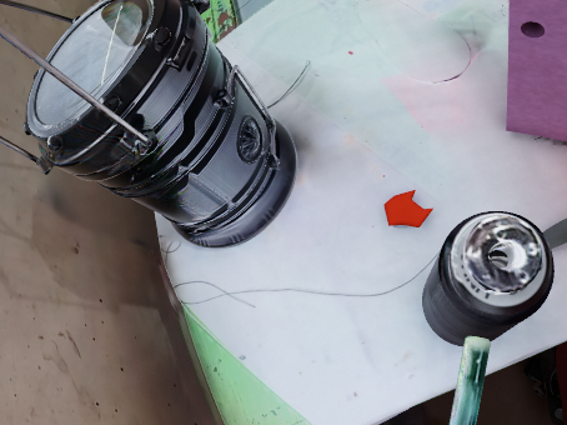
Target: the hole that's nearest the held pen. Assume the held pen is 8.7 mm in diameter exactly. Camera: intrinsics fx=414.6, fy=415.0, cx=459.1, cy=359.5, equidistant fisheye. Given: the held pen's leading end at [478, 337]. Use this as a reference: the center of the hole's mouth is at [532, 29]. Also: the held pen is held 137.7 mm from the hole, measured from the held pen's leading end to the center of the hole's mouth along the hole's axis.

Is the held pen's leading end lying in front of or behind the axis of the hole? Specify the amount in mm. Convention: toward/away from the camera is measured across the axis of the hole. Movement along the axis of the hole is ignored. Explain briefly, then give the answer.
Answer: Leading end at [478, 337], hole at [532, 29]
Gap along the axis ≈ 137.7 mm
Pushed straight in, it lands at [535, 26]
Its miss has a component of 4.0 px toward the viewer
Scale that way ≈ 1.5 px/mm
Offset = 4.0 / 1.5 = 2.7 mm
=> In front, 2.7 mm

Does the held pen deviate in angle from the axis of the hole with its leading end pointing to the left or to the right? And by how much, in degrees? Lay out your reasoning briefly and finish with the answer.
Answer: Leading end at [478, 337]
20 mm back along its center line: [467, 397]
If it were straight, that would be at [467, 397]
The difference has a component of 0.6 px to the right
At about 3.02 px/mm, that's 0.6 / 3.02 = 0.2 mm
Its back end leans asin(0.2 / 20) = 1° that way, so its leading end points to the left
=> Left, 1°

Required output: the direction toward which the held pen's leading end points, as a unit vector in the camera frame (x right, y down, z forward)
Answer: [0.18, -0.98, -0.01]

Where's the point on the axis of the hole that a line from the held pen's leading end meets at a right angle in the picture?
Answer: [476, 337]
